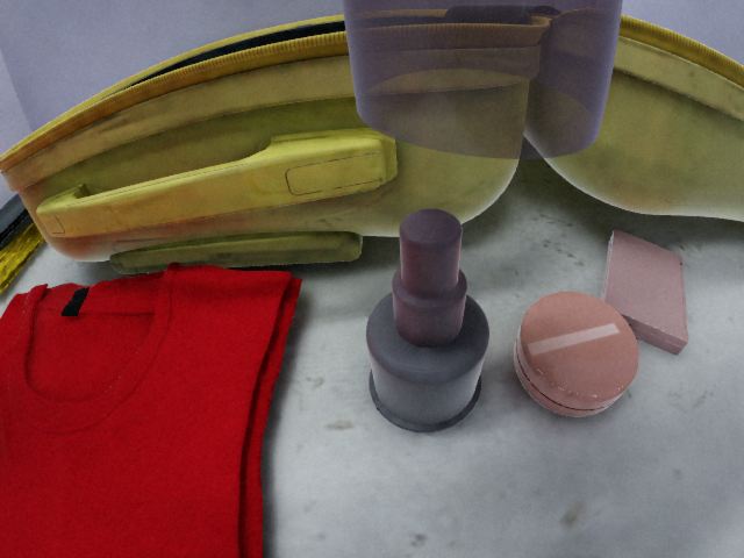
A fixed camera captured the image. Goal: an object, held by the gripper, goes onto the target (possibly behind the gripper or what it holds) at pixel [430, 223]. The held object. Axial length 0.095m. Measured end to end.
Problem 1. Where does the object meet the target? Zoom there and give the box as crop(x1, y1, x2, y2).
crop(320, 0, 730, 410)
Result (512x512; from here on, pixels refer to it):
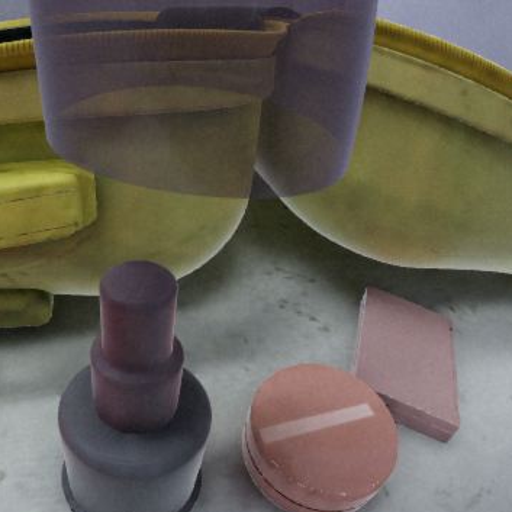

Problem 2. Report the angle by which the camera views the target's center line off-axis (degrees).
54°

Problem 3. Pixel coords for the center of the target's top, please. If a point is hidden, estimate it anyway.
(138, 279)

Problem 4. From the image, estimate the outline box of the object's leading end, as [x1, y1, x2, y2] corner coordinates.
[46, 86, 347, 198]

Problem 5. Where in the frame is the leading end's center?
(198, 124)

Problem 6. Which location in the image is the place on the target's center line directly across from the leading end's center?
(137, 125)

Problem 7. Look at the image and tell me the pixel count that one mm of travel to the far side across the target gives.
2.9

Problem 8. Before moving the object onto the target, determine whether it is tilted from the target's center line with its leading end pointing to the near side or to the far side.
far side

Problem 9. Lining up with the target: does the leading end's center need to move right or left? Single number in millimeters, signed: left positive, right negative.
+10.1

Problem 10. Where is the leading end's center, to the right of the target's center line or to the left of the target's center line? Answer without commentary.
right

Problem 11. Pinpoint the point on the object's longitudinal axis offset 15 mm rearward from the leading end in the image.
(201, 37)

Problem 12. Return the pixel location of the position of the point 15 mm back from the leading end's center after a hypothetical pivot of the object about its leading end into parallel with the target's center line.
(199, 36)

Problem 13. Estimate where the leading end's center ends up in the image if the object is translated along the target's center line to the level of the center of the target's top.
(189, 276)

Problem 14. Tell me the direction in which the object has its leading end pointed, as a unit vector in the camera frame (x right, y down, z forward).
[0.10, 0.65, 0.75]

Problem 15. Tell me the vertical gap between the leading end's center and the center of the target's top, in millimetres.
31.2 mm

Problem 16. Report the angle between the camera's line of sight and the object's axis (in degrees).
70°
